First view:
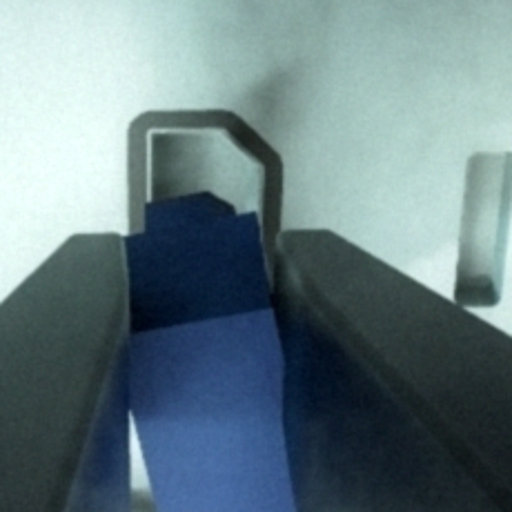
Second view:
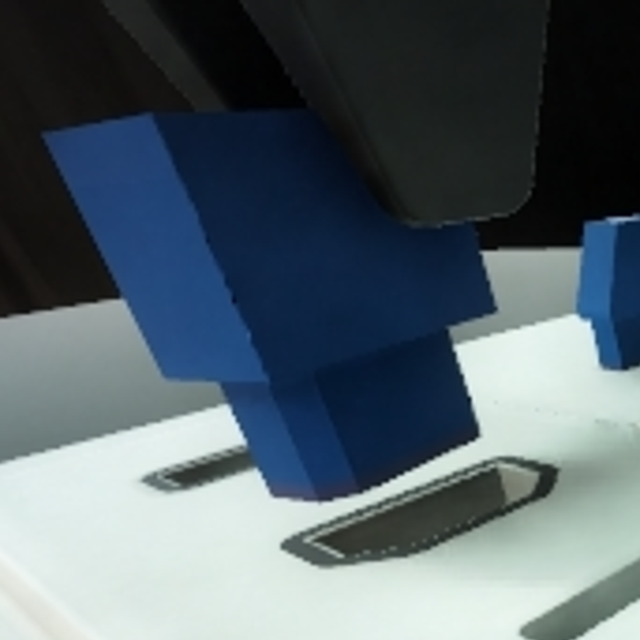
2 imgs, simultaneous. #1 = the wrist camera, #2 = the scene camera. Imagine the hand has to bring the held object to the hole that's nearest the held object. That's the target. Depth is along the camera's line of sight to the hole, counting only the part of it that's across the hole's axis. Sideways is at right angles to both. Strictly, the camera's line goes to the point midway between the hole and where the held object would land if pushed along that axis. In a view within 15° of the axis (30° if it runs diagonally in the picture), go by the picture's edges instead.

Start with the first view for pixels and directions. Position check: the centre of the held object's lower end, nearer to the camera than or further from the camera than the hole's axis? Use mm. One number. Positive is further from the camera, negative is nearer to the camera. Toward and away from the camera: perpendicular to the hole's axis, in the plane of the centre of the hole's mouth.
2.6
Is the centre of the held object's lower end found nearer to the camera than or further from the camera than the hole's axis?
further
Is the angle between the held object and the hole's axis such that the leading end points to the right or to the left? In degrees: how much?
1 deg right
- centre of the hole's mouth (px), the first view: [204, 222]
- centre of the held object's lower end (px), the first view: [204, 272]
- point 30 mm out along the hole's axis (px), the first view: [223, 393]
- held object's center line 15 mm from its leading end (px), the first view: [212, 359]
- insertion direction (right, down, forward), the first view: [0.03, -0.41, 0.91]
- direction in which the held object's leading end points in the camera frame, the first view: [0.04, -0.42, 0.91]
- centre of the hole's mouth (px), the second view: [441, 507]
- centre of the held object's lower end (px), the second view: [392, 461]
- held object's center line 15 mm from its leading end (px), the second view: [324, 281]
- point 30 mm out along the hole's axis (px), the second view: [318, 141]
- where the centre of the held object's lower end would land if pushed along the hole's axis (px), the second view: [413, 517]
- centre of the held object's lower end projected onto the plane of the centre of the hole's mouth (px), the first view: [201, 246]
